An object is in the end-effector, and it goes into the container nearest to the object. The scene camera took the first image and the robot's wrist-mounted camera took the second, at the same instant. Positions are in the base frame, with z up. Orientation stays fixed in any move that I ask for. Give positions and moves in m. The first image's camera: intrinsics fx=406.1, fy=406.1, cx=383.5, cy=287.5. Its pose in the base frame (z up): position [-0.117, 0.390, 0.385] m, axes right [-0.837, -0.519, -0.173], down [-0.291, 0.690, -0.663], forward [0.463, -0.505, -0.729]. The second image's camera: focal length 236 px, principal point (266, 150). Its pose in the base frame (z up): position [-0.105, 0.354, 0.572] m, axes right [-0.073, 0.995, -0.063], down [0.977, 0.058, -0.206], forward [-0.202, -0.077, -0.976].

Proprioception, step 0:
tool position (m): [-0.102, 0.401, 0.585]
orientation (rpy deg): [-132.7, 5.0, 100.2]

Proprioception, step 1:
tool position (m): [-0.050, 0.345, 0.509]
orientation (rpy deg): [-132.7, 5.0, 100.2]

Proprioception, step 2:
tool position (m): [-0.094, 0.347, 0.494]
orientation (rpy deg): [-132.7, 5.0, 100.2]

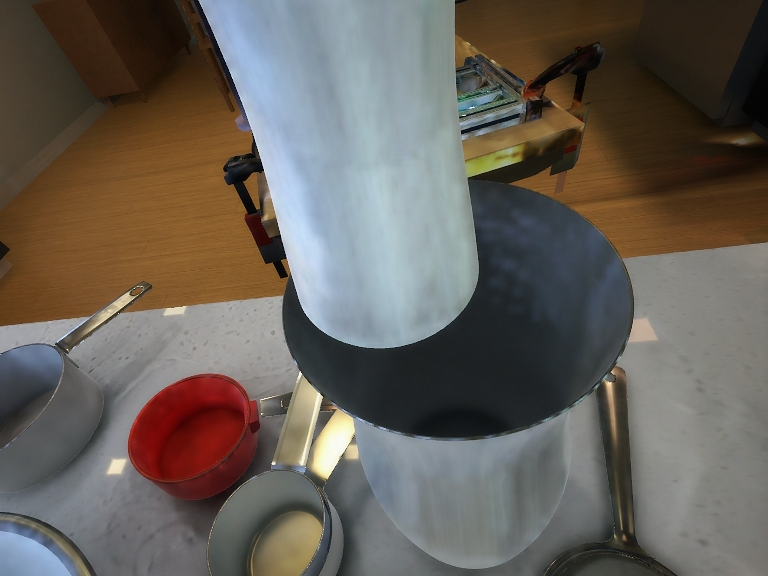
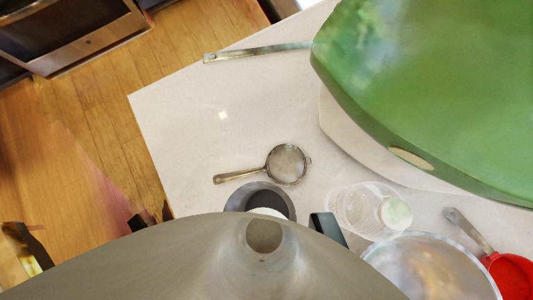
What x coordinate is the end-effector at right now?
-0.094

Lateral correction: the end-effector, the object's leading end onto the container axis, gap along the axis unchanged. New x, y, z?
[-0.105, 0.340, 0.494]

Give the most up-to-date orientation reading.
[-132.7, 5.0, 100.2]
